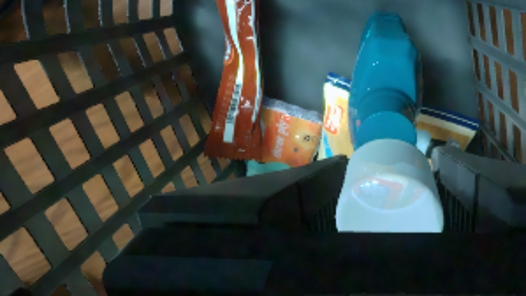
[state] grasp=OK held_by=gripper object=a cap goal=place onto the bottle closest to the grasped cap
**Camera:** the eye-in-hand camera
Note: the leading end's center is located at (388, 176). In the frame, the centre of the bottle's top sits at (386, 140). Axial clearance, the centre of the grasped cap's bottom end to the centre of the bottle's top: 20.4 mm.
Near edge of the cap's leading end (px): (385, 137)
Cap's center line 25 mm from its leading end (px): (389, 220)
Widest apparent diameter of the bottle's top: 61 px
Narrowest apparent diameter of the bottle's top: 54 px
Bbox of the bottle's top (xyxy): [356, 112, 417, 166]
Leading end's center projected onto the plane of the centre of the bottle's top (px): (386, 151)

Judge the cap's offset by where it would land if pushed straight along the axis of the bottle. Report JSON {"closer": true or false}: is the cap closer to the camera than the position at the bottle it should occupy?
{"closer": false}

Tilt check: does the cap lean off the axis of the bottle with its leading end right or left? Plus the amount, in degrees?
Right, 1°

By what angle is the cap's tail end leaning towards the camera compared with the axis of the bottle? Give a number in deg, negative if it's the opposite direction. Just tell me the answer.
0

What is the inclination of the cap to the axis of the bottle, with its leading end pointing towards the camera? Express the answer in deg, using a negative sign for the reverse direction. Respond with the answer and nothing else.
0
